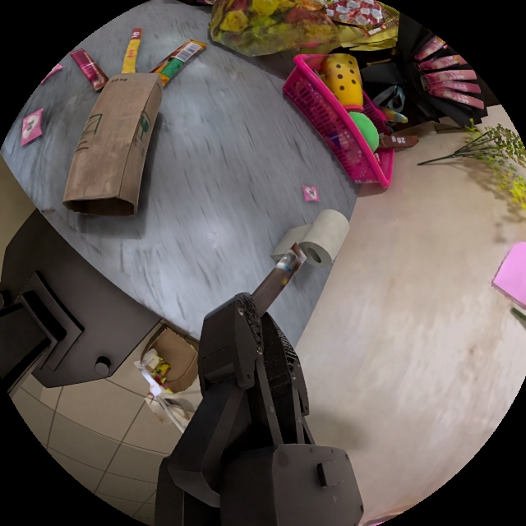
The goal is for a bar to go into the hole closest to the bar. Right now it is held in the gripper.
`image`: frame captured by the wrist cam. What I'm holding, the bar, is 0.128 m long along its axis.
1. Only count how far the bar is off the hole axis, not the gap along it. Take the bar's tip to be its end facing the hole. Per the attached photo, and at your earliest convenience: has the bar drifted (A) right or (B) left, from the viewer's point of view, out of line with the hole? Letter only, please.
B
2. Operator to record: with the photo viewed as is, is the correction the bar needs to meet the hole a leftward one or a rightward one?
Rightward
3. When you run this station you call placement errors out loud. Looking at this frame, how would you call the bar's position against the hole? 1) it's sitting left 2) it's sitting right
1
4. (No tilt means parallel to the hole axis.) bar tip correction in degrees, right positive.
-4
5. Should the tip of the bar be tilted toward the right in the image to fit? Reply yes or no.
no
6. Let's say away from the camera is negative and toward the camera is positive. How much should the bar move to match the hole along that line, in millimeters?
+3 mm
